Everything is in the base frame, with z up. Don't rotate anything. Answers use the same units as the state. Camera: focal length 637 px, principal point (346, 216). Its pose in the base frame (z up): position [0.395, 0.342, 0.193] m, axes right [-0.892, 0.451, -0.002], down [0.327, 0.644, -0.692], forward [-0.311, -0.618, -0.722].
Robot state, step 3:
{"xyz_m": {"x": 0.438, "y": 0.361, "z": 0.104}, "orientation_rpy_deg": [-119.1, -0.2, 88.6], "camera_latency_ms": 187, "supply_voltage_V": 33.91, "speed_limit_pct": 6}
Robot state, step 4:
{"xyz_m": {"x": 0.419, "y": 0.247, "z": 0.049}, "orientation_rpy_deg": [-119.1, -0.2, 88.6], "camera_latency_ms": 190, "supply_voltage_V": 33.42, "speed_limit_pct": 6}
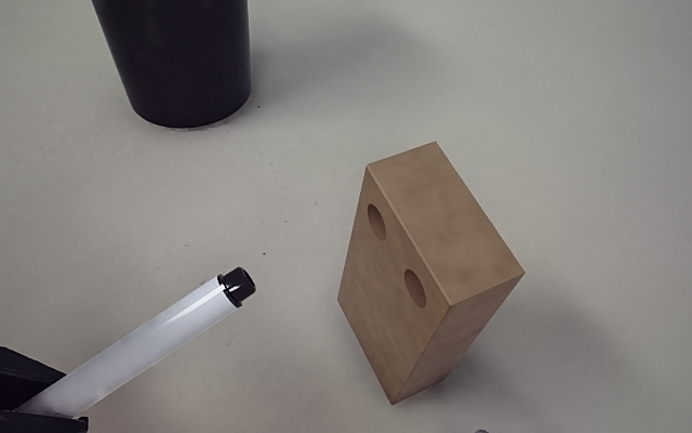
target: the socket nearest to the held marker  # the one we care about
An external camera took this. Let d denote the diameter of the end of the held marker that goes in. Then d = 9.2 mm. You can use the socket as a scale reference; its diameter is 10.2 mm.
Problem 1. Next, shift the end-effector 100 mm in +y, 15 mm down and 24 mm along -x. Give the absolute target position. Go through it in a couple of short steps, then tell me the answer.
Now at {"x": 0.419, "y": 0.247, "z": 0.049}
Move by {"x": -0.024, "y": 0.100, "z": -0.015}
x: 0.419 - 0.024 = 0.395
y: 0.247 + 0.100 = 0.347
z: 0.049 - 0.015 = 0.034
Answer: {"x": 0.395, "y": 0.347, "z": 0.034}
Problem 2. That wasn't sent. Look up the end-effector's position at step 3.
{"x": 0.438, "y": 0.361, "z": 0.104}
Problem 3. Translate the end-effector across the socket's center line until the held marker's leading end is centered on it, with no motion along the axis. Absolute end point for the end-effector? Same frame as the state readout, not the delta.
{"x": 0.419, "y": 0.244, "z": 0.047}
